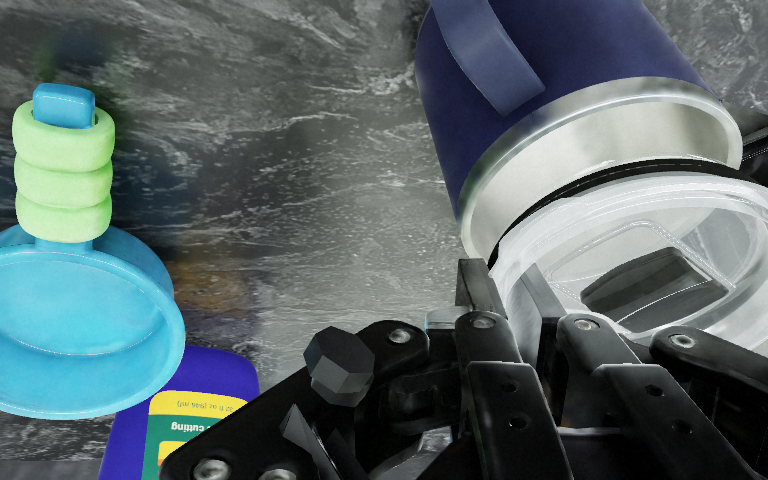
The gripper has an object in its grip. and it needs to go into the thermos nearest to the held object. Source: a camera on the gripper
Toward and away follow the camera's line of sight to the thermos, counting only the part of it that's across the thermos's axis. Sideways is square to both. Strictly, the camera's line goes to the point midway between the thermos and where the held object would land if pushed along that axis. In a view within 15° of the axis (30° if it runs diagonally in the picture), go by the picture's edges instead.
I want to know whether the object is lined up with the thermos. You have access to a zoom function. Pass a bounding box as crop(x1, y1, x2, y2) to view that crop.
crop(298, 0, 768, 470)
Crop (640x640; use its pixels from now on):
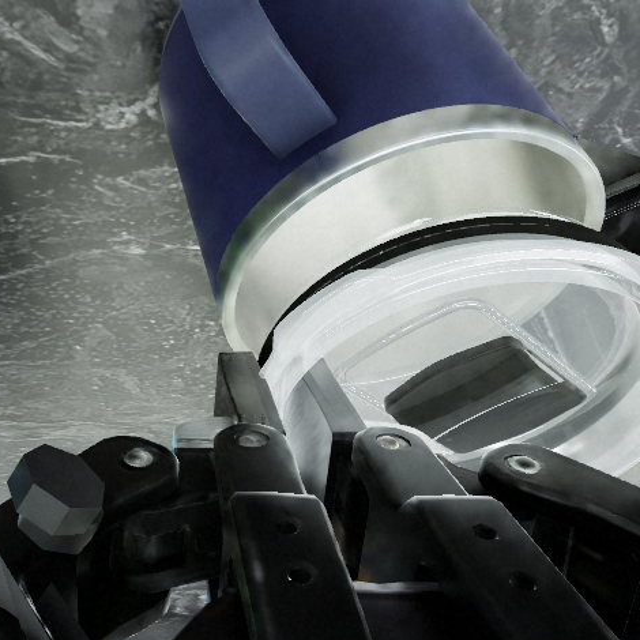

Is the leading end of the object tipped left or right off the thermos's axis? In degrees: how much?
Right, 3°

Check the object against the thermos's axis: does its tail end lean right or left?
Left
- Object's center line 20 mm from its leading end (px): [464, 417]
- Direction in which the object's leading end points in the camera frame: [0.00, -0.71, 0.71]

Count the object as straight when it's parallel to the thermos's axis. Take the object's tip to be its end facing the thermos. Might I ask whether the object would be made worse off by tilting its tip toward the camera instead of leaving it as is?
No

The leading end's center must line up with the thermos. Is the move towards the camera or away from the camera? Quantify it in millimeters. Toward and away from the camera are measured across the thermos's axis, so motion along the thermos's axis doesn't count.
0 mm
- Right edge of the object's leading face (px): [630, 276]
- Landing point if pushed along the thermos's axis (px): [407, 285]
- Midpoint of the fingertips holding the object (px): [264, 396]
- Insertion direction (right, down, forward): [-0.14, -0.78, 0.62]
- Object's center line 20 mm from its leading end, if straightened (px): [474, 422]
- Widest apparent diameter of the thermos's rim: 381 px
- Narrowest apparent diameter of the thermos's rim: 208 px
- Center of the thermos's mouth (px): [408, 283]
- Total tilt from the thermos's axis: 10°
